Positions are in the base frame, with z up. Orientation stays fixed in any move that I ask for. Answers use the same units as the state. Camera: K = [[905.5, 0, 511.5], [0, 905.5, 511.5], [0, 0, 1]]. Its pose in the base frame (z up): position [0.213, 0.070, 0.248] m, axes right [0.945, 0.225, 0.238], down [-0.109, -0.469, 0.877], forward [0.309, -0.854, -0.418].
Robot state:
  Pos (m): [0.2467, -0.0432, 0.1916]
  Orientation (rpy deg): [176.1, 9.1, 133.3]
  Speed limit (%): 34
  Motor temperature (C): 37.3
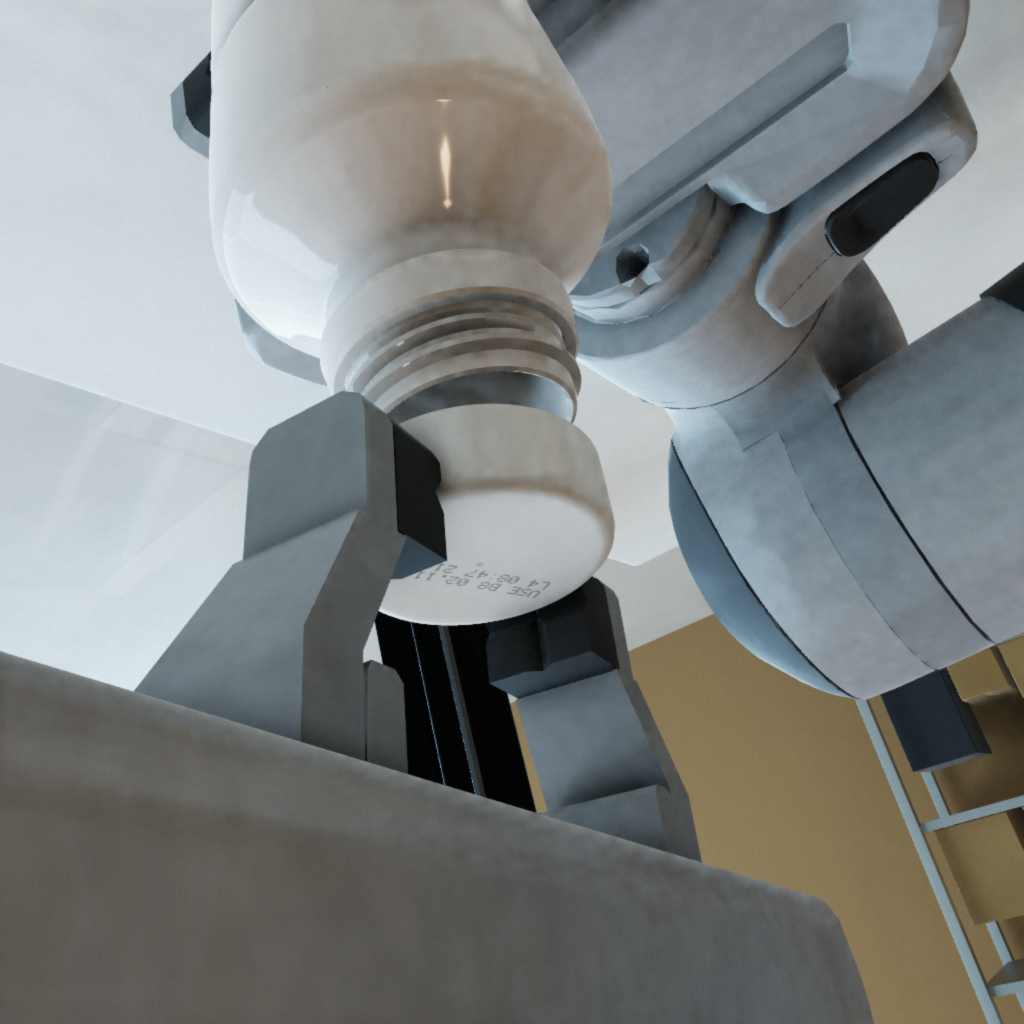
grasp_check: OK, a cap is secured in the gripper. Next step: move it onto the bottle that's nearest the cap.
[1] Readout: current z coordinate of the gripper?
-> 0.1916

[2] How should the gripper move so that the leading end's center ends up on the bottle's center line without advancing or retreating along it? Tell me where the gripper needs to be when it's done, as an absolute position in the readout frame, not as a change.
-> [0.2490, -0.0423, 0.1916]

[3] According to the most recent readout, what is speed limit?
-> 34%
